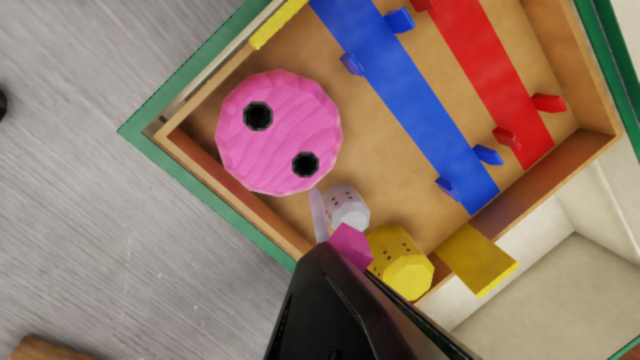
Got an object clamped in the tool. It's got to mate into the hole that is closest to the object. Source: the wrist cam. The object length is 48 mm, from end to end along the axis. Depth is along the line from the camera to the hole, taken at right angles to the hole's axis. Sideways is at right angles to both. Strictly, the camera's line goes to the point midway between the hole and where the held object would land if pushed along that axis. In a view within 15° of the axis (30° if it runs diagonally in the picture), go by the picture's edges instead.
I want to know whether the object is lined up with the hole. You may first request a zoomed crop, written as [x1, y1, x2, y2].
[250, 130, 360, 240]
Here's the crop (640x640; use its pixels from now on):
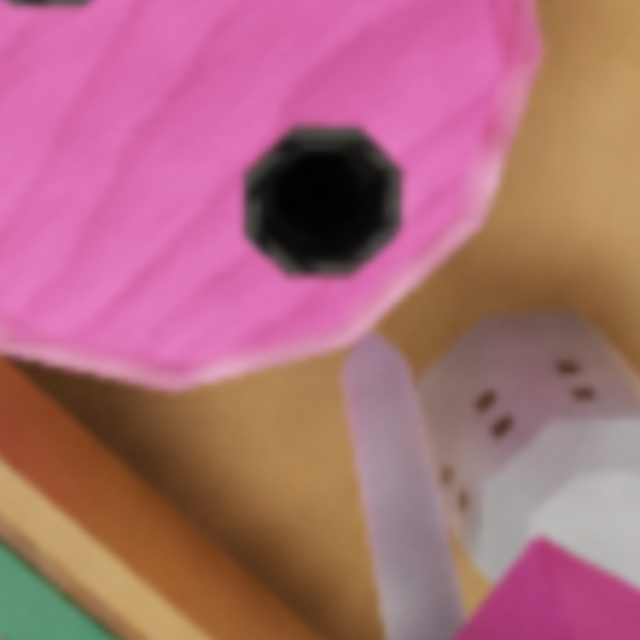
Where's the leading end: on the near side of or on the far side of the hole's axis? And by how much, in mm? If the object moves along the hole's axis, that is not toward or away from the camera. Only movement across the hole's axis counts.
7.1 mm to the far side
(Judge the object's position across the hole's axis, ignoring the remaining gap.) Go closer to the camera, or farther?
Closer.
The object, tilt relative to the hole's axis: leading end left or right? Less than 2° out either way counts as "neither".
right
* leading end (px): (369, 343)
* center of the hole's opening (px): (323, 202)
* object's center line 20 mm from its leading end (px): (405, 523)
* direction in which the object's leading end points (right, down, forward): [-0.11, -0.44, 0.89]
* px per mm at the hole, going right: 16.1
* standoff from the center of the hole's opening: 6.4 mm
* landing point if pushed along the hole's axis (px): (350, 305)
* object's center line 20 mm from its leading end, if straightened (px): (440, 489)
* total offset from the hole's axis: 7.2 mm
